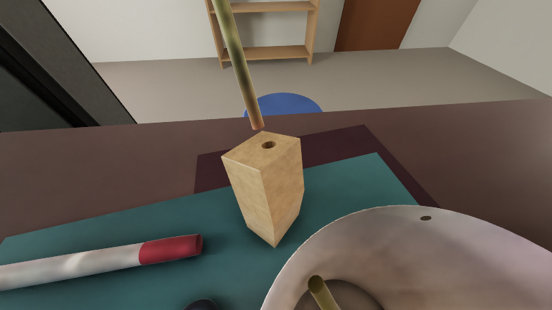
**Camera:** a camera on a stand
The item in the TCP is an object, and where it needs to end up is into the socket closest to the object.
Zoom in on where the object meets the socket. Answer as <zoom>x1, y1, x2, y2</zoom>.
<zoom>240, 80, 360, 200</zoom>
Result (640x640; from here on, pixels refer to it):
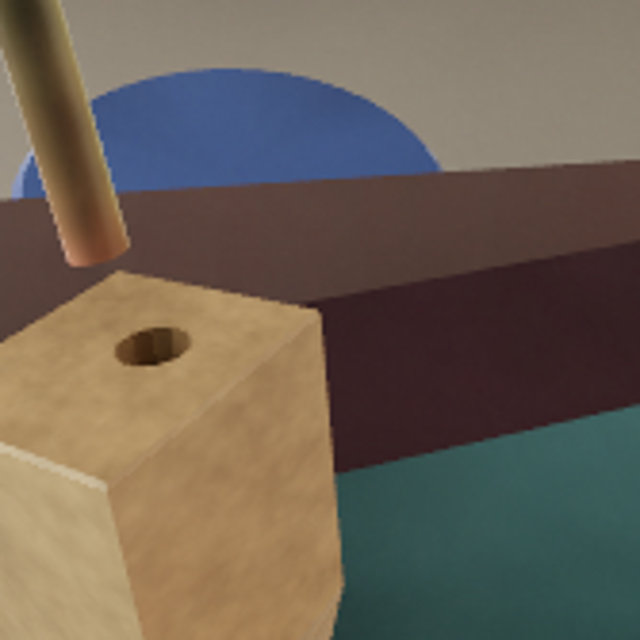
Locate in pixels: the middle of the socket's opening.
(153, 346)
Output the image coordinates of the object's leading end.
(98, 252)
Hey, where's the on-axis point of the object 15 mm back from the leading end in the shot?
(51, 92)
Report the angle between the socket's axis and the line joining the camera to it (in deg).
62
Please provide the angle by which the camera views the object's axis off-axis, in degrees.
72
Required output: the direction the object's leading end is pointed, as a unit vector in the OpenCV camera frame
[0.23, 0.85, 0.48]
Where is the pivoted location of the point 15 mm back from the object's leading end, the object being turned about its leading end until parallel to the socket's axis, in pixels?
(64, 91)
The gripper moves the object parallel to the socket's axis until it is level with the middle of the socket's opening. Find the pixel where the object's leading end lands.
(110, 306)
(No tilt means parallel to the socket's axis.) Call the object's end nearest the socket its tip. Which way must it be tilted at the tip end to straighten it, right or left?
left
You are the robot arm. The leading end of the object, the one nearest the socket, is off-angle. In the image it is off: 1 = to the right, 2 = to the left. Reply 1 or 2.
1
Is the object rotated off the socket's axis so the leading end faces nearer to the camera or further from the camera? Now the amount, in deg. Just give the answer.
3 degrees nearer
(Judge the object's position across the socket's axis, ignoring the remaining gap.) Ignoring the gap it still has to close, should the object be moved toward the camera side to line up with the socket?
Yes
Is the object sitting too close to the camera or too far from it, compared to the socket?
Too far
